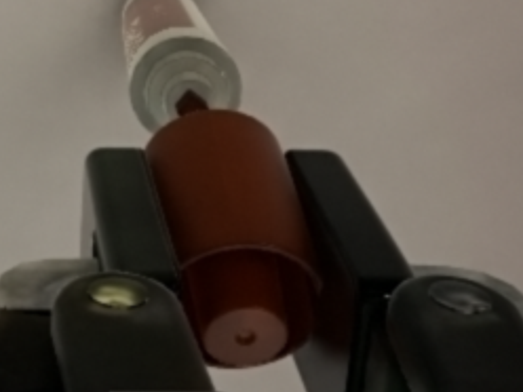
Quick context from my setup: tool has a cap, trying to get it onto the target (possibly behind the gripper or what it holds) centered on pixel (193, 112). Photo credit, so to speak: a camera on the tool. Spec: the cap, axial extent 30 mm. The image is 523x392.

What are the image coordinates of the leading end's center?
[210, 165]

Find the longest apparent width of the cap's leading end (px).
145

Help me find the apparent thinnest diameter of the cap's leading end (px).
111

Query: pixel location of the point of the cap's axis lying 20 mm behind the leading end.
[232, 273]

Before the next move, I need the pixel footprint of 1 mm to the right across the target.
6.9

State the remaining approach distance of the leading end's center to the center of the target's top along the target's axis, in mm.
Can't tell exactly from nearly end-on: probably 17 to 38 mm. A look from the side would settle it.

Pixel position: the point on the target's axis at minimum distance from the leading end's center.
[208, 152]

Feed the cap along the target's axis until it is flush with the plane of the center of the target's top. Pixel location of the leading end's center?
[195, 123]

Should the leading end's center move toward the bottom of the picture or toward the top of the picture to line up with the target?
Up

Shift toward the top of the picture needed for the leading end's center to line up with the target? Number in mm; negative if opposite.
2

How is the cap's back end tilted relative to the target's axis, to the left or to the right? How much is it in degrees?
3° right

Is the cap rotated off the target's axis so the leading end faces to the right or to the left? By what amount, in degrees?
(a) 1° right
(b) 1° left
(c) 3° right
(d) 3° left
d

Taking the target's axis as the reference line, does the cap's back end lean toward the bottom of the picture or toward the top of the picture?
Down

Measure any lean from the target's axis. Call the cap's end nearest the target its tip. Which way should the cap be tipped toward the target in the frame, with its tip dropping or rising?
dropping
